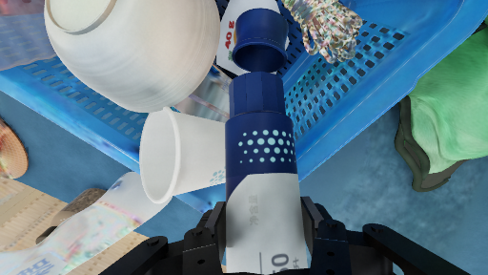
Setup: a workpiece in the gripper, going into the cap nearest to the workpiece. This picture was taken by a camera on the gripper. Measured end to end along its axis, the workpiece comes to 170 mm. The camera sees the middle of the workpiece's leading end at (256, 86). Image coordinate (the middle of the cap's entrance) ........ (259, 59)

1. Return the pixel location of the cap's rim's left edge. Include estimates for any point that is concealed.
(234, 57)
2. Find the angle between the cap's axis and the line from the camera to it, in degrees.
58
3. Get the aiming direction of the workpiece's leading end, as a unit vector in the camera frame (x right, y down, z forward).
[-0.06, -0.96, 0.29]
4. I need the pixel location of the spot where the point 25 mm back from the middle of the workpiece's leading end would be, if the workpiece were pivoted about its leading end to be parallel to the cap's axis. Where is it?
(253, 117)
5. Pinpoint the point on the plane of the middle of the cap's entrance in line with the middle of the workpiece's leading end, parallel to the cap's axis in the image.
(259, 50)
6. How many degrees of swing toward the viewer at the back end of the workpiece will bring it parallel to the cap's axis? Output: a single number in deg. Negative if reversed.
-4
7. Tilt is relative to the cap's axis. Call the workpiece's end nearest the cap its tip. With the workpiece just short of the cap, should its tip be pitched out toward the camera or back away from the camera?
Out toward the camera
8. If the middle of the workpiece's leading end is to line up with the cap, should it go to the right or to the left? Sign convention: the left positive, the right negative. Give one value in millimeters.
-1.0
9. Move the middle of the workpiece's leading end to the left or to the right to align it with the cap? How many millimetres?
1.0 mm right
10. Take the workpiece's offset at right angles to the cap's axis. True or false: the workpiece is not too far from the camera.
True
